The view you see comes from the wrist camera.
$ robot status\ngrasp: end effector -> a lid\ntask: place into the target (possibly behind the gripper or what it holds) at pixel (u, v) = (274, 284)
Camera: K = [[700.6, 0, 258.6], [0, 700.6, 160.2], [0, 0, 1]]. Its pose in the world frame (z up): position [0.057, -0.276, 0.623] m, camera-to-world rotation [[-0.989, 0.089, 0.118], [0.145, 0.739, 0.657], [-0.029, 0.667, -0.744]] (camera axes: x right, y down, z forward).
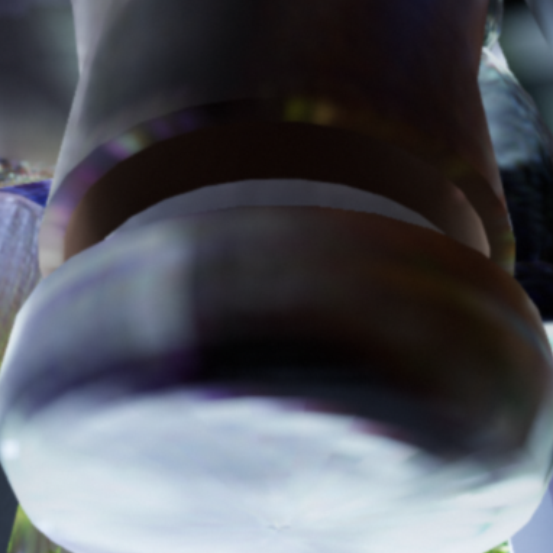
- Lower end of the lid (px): [275, 316]
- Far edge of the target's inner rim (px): [272, 394]
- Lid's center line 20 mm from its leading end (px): [277, 429]
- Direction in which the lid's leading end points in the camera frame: [0.00, -0.68, 0.73]
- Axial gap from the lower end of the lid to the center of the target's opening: 4.0 mm
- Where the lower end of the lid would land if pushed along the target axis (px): [275, 297]
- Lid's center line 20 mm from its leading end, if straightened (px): [274, 428]
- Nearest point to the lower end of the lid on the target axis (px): [273, 303]
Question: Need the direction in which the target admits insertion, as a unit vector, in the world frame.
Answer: [0.00, 0.00, -1.00]
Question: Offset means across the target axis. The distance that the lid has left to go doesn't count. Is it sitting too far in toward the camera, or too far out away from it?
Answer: Too far out away from it
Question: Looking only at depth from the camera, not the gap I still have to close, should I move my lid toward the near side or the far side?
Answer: Toward the near side.
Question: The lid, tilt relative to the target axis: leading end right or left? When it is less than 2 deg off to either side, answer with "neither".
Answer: neither
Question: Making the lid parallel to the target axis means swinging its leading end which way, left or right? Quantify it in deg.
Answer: 1 deg right
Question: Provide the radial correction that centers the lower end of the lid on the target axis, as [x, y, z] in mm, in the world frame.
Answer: [-0.2, -3.6, 0.0]
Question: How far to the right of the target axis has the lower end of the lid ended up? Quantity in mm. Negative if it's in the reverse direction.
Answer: 0.3
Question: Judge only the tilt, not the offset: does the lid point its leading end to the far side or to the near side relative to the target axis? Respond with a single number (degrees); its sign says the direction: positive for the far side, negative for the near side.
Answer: -1
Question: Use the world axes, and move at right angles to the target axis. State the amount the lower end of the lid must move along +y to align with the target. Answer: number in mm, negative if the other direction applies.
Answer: -3.6
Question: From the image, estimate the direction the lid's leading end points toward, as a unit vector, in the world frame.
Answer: [0.02, -0.02, -1.00]
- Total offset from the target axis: 3.6 mm
